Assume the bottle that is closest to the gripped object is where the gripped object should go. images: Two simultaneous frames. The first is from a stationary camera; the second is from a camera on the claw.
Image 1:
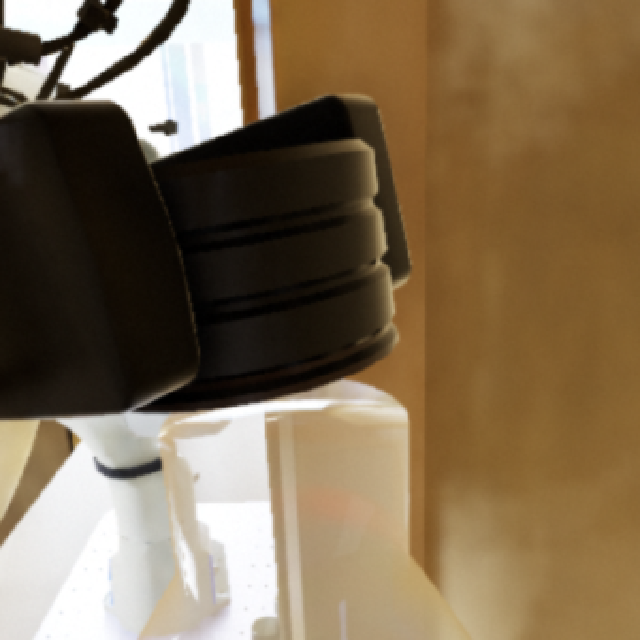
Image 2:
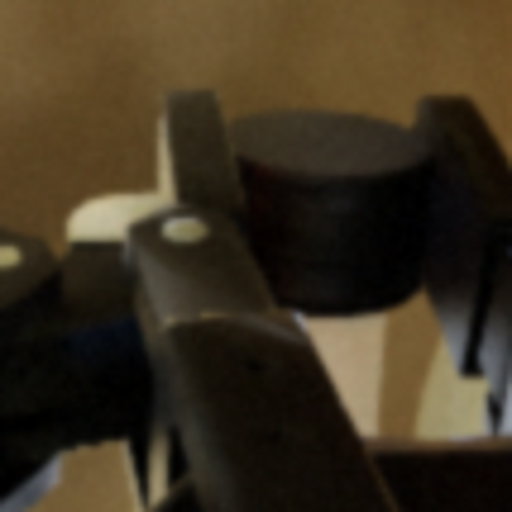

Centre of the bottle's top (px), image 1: (284, 421)
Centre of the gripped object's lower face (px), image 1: (247, 359)
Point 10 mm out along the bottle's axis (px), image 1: (278, 326)
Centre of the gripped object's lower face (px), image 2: (313, 271)
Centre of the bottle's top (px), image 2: (295, 312)
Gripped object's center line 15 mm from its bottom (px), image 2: (321, 167)
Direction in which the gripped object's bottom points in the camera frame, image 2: [-0.02, 0.95, 0.32]
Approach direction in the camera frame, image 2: [-0.02, 0.98, 0.19]
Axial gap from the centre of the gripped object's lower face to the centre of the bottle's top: 6.7 mm
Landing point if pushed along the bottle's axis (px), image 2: (310, 318)
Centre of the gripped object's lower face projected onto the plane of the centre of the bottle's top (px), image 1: (252, 421)
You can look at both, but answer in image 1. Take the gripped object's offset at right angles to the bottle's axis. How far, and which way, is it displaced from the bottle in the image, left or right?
3.2 mm left
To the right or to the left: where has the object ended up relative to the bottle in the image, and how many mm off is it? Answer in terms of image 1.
To the left, 3.2 mm
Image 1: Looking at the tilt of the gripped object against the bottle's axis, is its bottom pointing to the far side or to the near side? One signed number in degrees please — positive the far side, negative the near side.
-5
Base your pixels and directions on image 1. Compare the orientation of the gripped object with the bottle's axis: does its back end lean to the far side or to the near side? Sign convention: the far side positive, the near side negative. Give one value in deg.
5
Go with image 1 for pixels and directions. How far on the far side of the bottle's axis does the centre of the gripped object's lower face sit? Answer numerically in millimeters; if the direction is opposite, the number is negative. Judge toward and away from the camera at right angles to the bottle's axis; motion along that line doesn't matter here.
0.4
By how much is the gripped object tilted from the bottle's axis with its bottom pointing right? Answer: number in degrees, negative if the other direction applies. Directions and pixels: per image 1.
6
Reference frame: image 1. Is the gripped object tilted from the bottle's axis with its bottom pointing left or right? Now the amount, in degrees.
Right, 6 degrees
